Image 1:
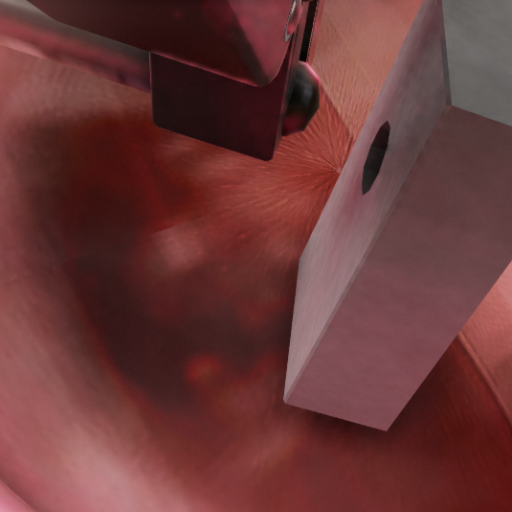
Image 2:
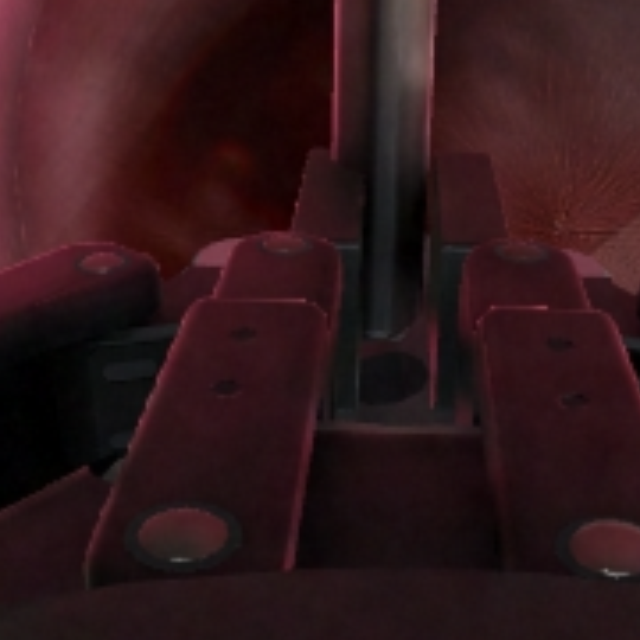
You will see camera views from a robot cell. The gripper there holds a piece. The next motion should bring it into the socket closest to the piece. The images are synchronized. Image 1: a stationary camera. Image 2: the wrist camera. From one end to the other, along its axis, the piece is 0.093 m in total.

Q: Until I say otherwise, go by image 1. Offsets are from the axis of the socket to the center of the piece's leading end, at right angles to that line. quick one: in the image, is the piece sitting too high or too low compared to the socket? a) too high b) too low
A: a

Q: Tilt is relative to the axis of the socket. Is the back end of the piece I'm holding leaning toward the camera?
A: No.

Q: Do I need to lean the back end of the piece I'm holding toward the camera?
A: Yes.

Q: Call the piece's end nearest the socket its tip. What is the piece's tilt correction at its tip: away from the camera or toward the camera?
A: The tip needs 13° away from the camera.

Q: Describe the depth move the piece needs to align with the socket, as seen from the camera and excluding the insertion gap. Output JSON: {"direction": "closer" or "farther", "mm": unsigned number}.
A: {"direction": "farther", "mm": 6.0}

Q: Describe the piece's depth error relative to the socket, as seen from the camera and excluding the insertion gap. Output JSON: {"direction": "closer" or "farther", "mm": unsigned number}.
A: {"direction": "closer", "mm": 6.0}
